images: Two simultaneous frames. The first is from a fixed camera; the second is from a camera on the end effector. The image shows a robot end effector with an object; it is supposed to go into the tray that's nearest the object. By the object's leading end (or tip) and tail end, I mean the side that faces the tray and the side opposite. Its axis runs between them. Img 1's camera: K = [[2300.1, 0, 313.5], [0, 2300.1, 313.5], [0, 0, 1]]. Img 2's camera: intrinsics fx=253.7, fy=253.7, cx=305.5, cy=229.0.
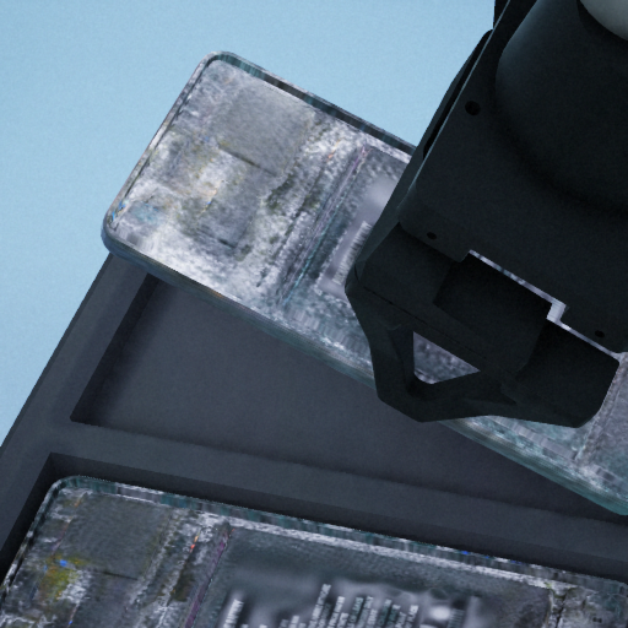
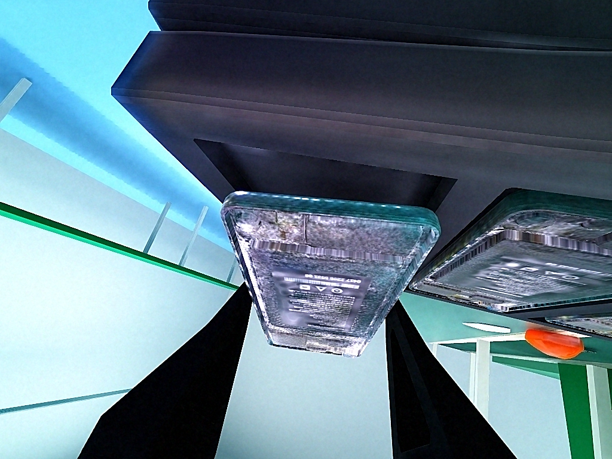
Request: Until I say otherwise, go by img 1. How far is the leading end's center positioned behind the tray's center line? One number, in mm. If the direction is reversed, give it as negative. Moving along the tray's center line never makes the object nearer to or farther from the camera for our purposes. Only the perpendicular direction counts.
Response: 0
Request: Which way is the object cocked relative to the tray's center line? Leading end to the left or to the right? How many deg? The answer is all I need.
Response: 15.4 degrees left
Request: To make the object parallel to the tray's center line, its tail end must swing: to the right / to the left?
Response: left
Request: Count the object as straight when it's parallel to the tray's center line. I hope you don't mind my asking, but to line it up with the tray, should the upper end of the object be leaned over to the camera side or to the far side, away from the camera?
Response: Far side
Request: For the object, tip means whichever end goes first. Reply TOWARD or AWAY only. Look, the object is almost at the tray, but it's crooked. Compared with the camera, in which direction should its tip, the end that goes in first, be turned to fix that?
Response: TOWARD
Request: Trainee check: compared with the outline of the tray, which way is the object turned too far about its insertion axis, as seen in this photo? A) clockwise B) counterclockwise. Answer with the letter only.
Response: A
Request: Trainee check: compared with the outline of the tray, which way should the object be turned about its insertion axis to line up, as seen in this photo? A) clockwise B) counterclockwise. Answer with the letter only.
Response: B
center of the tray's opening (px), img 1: (414, 373)
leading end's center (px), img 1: (415, 282)
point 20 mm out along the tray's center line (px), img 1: (414, 324)
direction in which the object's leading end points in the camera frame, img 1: [-0.22, 0.49, 0.84]
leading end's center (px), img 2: (318, 301)
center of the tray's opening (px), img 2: (332, 243)
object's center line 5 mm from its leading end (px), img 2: (317, 309)
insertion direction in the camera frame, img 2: [0.26, -0.91, 0.32]
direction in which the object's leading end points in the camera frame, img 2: [0.12, -0.76, 0.63]
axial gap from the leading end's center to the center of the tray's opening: 36 mm
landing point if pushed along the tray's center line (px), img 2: (332, 243)
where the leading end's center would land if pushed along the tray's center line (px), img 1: (416, 373)
